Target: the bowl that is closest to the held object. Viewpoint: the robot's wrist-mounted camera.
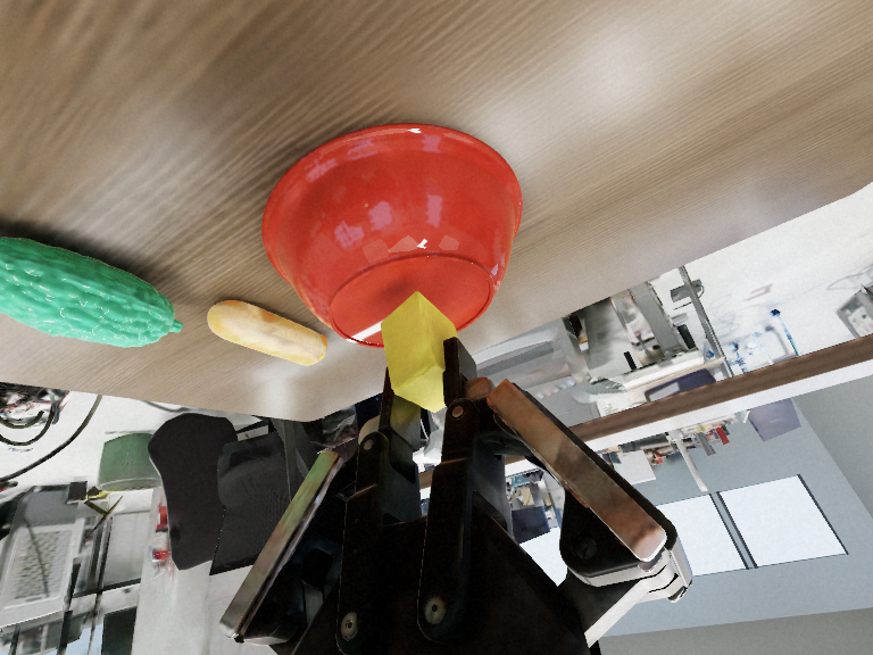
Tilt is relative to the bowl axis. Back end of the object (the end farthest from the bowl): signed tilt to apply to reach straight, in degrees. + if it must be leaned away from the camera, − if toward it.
4°

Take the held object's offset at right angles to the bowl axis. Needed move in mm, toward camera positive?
-21 mm
